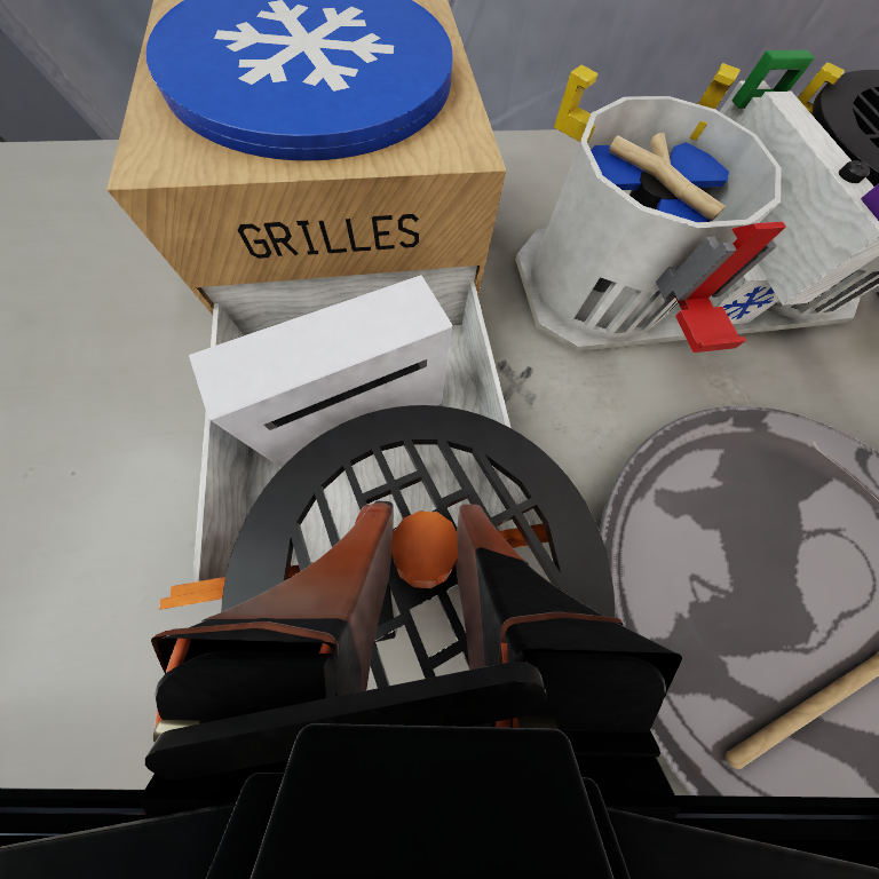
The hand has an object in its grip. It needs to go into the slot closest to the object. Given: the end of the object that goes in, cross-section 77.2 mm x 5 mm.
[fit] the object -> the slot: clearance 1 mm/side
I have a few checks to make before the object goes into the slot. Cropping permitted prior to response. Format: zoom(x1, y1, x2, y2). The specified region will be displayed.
zoom(80, 250, 570, 740)
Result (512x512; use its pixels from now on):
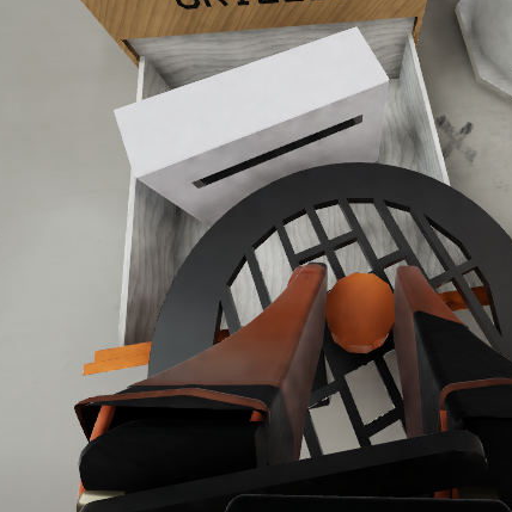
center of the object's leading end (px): [294, 175]
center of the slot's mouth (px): [283, 150]
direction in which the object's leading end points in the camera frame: [-0.44, -0.78, 0.45]
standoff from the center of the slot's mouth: 14 mm
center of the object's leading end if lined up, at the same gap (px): [294, 174]
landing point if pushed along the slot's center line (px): [283, 151]

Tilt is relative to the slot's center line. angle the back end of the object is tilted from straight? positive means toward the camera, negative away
+10°

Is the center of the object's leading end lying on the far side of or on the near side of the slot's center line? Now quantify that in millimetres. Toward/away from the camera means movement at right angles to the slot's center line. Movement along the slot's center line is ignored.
1 mm to the far side

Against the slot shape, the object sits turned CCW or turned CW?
CW

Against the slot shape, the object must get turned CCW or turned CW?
CCW
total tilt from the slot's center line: 10 degrees
